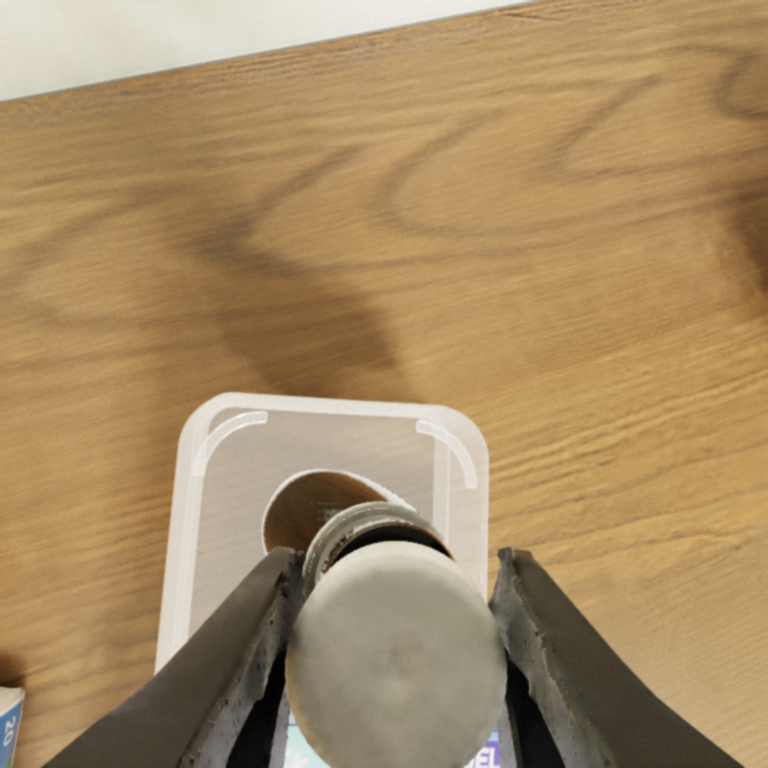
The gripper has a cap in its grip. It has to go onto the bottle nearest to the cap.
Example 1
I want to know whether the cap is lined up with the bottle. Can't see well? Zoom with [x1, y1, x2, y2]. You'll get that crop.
[200, 328, 640, 768]
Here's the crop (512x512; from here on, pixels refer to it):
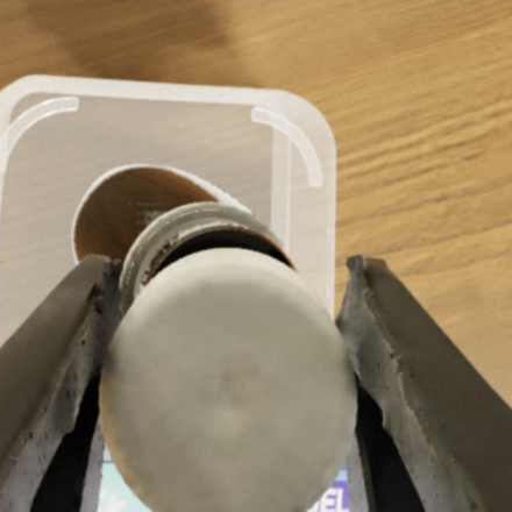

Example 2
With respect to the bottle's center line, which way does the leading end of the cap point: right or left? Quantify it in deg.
Right, 11°

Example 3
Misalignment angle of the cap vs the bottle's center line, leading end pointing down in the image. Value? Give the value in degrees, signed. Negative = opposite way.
1

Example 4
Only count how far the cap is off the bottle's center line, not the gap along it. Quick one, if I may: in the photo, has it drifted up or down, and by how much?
Down, 5.1 mm

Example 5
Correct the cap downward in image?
No

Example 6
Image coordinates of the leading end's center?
x=228, y=362

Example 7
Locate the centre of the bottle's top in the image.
x=224, y=313

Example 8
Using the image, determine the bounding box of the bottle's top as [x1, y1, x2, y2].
[139, 226, 306, 404]

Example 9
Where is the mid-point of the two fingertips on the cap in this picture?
x=228, y=288

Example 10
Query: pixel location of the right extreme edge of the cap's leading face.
x=340, y=363

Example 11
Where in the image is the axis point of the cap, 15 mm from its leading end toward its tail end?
x=227, y=399

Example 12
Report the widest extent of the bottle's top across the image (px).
180 px

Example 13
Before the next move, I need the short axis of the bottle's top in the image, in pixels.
167 px

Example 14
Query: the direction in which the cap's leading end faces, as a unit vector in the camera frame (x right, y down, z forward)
[0.03, 0.15, 0.99]

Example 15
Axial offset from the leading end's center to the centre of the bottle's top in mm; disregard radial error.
6.4 mm

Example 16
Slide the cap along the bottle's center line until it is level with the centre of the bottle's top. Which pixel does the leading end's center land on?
x=220, y=350

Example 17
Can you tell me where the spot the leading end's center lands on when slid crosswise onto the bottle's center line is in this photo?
x=232, y=323
